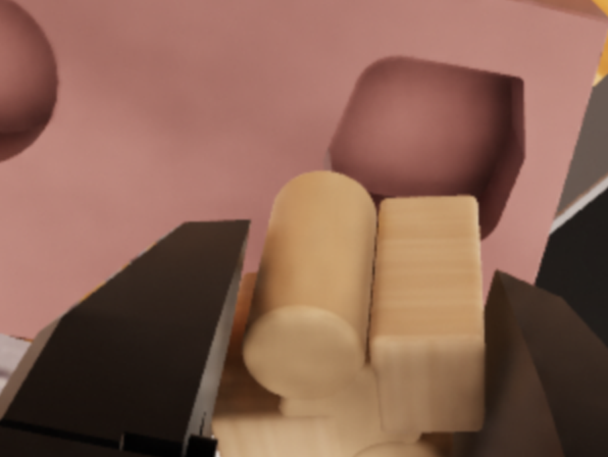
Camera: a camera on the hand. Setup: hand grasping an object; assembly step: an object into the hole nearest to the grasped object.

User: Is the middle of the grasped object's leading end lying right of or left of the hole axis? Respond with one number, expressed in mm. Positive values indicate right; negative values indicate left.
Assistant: -9.6
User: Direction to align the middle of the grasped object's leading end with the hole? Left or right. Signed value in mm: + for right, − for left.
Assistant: +9.6
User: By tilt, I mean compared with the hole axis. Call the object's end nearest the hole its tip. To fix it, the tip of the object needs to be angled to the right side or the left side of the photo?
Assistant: It needs to be angled to the left side.
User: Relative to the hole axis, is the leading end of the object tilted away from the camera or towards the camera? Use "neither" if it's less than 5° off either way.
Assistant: Towards
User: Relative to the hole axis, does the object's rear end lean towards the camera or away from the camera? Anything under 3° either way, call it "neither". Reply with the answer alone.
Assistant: Away
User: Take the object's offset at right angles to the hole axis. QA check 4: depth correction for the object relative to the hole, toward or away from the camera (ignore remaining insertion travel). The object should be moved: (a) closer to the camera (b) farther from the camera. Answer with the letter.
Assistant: a
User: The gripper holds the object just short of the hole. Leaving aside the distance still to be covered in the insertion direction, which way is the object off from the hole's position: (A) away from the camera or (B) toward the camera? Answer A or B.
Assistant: A
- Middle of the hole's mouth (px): (425, 152)
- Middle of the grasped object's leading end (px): (361, 269)
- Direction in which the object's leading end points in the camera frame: [0.06, -0.67, 0.74]
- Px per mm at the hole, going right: 6.7
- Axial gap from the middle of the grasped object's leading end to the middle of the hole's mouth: 33.6 mm
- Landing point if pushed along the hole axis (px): (362, 170)
